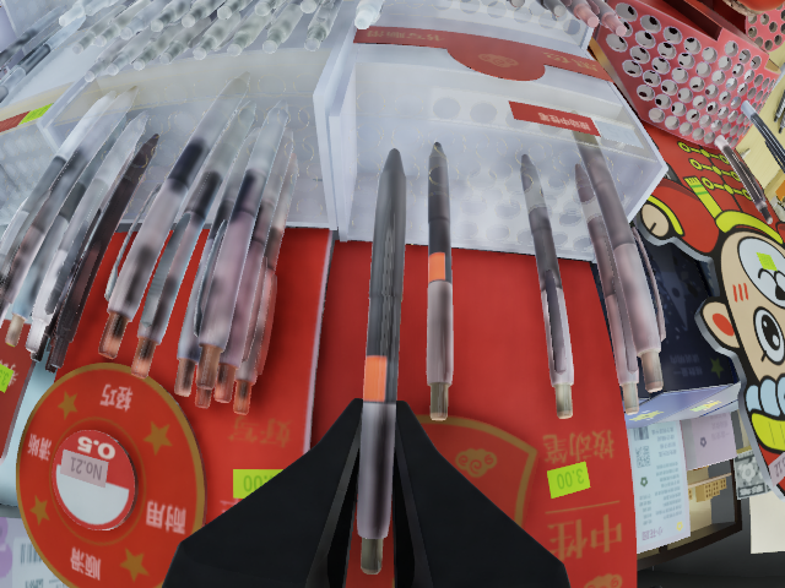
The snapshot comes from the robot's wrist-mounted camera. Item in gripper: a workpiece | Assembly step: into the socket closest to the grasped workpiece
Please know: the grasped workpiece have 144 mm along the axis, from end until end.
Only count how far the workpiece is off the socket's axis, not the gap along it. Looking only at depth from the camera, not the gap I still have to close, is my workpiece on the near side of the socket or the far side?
It's on the near side.
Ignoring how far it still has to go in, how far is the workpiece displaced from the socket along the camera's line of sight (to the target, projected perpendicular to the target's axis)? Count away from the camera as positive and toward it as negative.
-3 mm
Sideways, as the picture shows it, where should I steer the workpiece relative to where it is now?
Further right
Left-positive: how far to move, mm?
-5 mm
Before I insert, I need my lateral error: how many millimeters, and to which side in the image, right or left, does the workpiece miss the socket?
5 mm, left
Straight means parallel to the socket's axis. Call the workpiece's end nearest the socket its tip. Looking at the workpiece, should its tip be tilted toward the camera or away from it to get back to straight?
away
